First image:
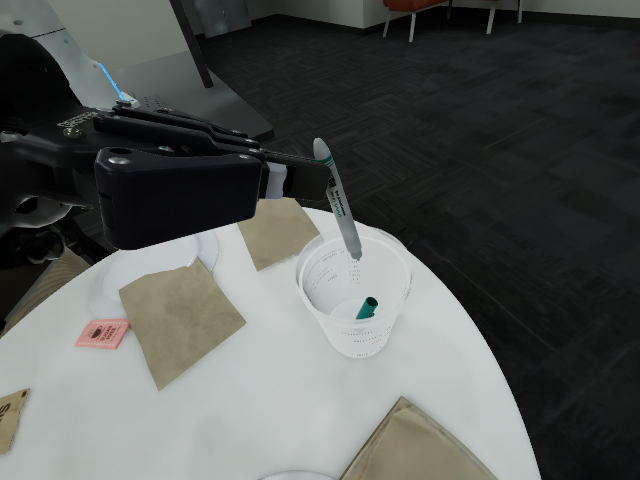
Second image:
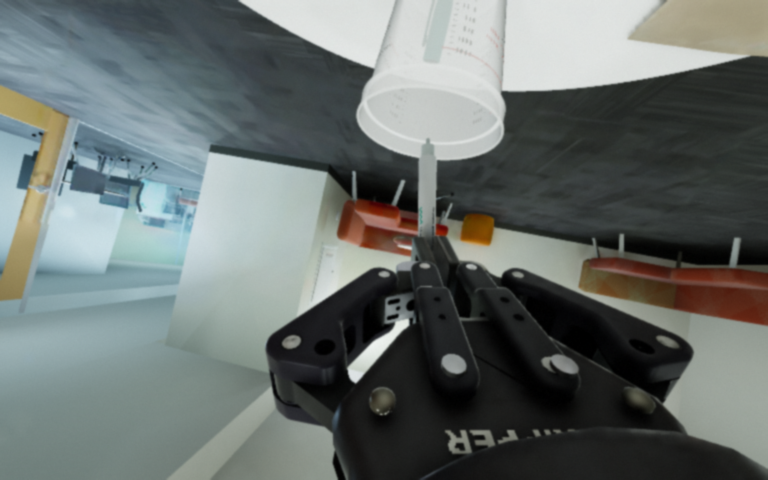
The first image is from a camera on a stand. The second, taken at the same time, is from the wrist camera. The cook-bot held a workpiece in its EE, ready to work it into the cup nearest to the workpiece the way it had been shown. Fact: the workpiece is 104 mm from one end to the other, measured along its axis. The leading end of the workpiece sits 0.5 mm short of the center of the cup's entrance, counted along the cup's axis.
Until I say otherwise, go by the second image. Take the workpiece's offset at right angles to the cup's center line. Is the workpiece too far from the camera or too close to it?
Too far from the camera, by 7 mm.
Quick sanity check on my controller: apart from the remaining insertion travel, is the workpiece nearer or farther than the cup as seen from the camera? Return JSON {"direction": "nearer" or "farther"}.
{"direction": "farther"}
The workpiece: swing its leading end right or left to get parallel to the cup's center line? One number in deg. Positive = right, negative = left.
9
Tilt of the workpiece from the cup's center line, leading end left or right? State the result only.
Left
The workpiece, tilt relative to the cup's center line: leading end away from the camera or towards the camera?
Away
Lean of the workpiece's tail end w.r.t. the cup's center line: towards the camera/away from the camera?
Towards
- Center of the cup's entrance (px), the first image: (351, 266)
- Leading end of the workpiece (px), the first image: (358, 260)
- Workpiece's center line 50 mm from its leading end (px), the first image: (342, 212)
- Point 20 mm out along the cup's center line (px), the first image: (350, 249)
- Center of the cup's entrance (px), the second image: (426, 132)
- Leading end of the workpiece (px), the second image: (427, 138)
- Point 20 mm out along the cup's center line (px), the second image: (421, 161)
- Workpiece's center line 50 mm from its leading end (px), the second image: (426, 207)
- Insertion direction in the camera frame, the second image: [0.19, -0.98, 0.06]
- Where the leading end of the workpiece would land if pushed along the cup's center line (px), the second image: (428, 137)
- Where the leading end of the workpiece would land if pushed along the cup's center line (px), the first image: (358, 260)
